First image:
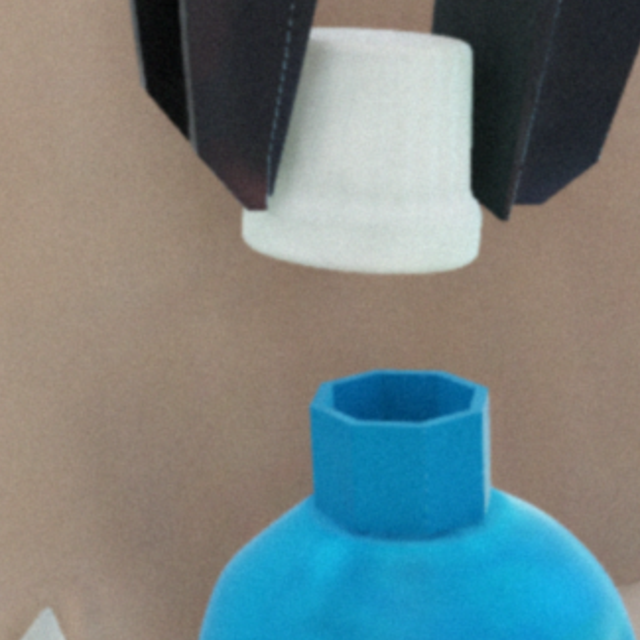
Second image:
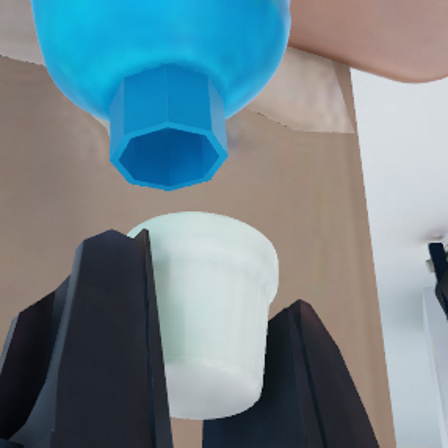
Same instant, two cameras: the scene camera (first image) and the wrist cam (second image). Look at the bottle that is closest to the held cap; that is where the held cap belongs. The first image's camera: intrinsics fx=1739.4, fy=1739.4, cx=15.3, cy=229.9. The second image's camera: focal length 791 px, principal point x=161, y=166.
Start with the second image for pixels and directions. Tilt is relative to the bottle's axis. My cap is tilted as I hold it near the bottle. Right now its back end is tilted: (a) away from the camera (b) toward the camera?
b
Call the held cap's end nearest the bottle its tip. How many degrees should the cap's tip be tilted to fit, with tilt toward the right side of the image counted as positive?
-6°
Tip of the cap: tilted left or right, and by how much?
Right by 6°
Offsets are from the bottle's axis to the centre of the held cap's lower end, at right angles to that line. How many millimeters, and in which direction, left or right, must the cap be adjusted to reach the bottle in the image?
4.0 mm, left
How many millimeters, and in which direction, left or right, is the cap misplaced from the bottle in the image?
4.0 mm, right
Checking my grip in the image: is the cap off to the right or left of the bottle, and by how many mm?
Right, 4.0 mm
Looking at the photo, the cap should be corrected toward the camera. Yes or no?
Yes
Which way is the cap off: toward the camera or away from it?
Away from the camera, 2.2 mm.
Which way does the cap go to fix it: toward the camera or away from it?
Toward the camera, 2.2 mm.
